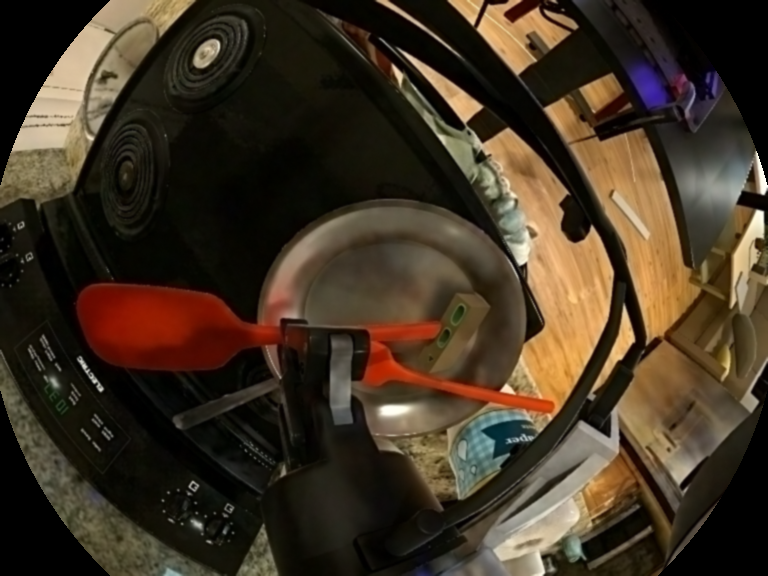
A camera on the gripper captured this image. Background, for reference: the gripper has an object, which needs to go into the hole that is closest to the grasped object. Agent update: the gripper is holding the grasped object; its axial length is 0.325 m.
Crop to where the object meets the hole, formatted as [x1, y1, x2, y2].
[380, 280, 480, 380]
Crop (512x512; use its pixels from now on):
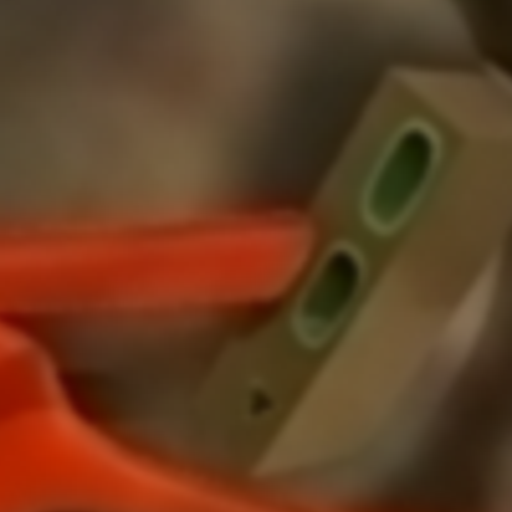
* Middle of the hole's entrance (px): (327, 295)
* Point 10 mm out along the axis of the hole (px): (297, 298)
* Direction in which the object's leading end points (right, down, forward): [0.83, 0.05, 0.55]
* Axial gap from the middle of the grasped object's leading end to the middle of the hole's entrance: 9.3 mm
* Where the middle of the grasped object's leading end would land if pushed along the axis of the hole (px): (326, 252)

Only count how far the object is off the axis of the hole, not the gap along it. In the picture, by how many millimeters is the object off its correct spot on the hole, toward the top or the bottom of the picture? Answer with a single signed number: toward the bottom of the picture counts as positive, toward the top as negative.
-9.2 mm

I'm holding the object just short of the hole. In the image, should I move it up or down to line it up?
down

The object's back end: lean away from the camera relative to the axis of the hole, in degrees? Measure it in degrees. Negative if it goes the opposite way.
+4
